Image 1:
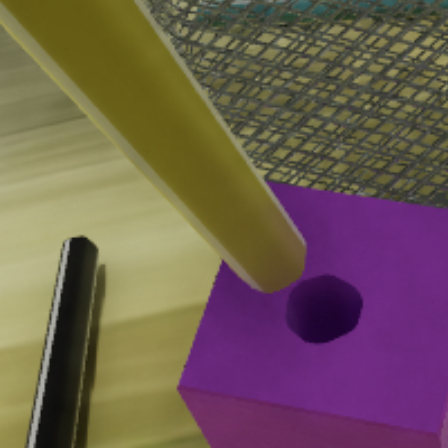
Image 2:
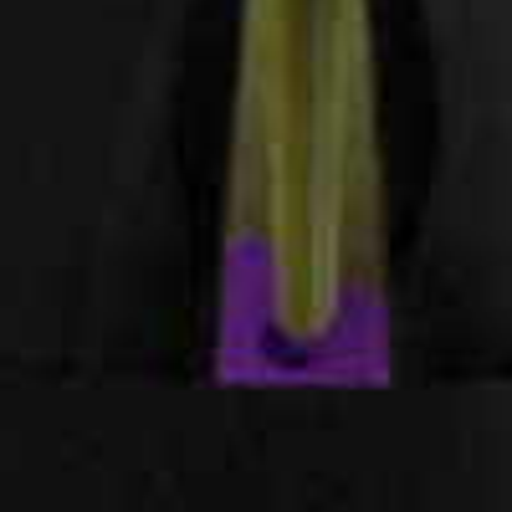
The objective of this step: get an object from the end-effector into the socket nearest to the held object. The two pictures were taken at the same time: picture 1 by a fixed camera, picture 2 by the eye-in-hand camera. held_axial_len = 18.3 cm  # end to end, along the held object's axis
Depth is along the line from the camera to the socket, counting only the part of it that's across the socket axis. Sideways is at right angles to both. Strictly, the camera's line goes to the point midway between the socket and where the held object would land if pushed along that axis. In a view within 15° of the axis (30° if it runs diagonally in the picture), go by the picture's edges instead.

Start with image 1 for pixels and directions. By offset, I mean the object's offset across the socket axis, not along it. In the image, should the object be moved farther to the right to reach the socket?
Yes
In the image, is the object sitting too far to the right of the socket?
No
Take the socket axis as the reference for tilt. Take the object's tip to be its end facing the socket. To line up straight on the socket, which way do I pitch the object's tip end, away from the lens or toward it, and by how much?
Toward the lens, 14.6°
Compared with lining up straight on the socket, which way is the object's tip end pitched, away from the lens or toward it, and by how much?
Away from the lens, 14.6°
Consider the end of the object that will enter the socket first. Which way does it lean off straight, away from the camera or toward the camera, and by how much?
Away from the camera, 14.6°
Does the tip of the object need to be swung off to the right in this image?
No.
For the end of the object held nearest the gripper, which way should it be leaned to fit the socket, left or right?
right
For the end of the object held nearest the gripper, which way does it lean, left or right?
left
